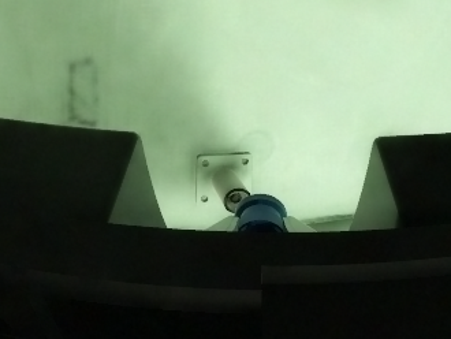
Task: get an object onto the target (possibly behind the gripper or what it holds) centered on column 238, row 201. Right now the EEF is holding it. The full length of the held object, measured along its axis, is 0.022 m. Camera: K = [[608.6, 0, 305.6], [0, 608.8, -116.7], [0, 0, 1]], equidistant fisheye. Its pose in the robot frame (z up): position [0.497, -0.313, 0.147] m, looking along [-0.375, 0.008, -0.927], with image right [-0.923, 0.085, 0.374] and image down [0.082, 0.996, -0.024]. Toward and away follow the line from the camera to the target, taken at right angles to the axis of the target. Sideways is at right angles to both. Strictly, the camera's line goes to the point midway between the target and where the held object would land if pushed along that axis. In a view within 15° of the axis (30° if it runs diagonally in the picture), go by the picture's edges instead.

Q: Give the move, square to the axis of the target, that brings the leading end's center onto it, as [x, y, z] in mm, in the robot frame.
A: [3.6, -0.4, 0.0]
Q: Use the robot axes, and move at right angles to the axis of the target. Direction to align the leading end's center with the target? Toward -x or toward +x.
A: +x
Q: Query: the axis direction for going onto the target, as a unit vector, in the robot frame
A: [0.00, 0.00, -1.00]
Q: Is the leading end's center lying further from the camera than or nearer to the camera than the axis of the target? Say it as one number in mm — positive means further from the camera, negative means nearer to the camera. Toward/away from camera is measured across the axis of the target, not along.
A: +2
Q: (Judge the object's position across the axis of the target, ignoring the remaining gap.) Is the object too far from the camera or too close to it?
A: Too far from the camera, by 2 mm.
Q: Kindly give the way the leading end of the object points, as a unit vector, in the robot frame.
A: [-0.31, 0.05, -0.95]
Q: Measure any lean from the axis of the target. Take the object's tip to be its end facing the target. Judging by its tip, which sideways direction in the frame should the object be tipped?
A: Left
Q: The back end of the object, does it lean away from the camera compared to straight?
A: No
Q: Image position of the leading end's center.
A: x=260, y=215
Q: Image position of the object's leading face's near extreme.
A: x=248, y=194
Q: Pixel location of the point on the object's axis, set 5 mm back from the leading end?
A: x=260, y=223
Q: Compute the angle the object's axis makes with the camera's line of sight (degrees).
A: 29
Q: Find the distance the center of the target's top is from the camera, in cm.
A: 18.1 cm
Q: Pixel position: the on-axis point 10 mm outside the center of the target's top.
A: x=248, y=217
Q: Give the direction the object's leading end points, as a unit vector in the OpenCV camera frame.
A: [-0.06, 0.05, 1.00]
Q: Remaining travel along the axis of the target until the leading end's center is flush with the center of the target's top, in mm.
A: 10 mm
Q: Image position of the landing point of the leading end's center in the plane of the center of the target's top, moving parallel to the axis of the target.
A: x=250, y=199
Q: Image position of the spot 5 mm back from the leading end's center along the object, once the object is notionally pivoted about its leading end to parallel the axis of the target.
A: x=266, y=223
